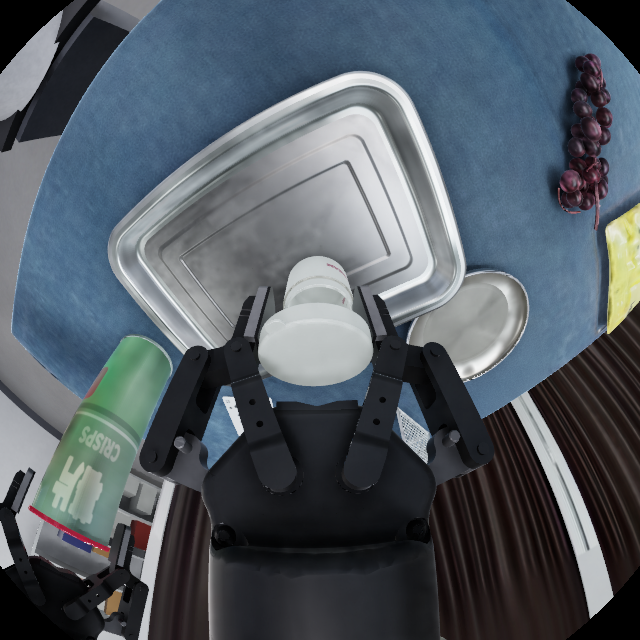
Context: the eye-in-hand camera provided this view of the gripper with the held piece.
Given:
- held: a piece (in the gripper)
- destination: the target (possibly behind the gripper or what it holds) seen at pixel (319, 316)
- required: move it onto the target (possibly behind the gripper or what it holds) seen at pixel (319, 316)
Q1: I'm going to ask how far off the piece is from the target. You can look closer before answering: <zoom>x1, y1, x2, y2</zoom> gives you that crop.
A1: <zoom>200, 170, 420, 390</zoom>
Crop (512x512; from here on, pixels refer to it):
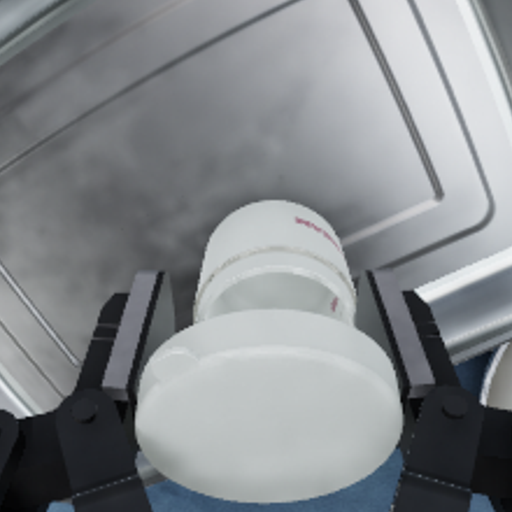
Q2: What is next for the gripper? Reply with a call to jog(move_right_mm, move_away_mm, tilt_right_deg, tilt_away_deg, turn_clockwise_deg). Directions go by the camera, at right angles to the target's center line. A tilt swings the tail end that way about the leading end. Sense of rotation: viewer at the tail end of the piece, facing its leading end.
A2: jog(2.6, 14.3, 0, -13, 0)
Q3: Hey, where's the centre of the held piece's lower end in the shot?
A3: (268,399)
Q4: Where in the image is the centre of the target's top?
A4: (277,340)
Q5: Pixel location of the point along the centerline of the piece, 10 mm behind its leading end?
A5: (269,439)
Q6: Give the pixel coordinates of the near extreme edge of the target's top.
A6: (275,265)
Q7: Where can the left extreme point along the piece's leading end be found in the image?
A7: (141,403)
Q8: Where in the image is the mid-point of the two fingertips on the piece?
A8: (265,305)
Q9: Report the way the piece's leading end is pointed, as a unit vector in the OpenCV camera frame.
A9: [-0.04, -0.74, 0.67]
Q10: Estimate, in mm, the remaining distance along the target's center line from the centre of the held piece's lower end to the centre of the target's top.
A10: 42.7 mm
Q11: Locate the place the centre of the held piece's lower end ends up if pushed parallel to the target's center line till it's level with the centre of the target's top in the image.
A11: (265,295)
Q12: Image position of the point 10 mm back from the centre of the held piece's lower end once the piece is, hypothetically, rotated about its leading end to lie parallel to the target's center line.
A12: (269,432)
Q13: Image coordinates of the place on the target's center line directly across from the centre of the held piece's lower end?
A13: (282,448)
